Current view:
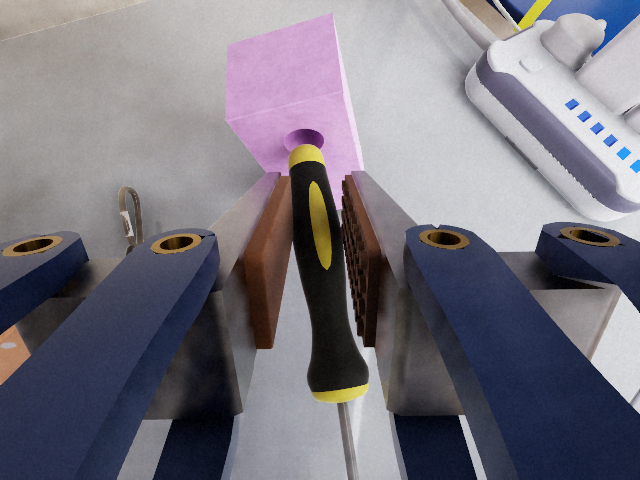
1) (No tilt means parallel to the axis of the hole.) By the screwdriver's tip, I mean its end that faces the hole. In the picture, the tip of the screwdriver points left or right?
left
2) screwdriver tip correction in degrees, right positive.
3
